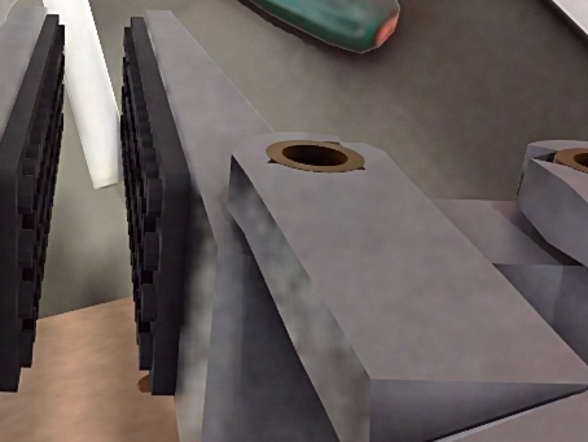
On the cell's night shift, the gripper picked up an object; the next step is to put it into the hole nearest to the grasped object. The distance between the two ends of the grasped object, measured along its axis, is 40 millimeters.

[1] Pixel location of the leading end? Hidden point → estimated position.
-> (115, 184)
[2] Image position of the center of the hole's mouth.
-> (167, 379)
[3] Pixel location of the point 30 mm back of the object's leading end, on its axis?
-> (68, 11)
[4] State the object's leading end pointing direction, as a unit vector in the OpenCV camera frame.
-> [0.26, 0.96, -0.05]
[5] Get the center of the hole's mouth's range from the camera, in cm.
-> 14.6 cm
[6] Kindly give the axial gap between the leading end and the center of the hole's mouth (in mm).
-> 35.4 mm
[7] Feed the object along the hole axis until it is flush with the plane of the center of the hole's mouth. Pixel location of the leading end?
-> (168, 387)
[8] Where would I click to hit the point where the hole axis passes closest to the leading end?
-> (115, 182)
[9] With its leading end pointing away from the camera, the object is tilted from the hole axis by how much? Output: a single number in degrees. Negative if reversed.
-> -8
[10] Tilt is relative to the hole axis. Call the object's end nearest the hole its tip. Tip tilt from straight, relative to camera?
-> 8° toward the camera.
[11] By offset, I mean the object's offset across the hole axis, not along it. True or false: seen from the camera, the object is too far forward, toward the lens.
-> True
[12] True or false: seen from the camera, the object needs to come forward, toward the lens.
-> False
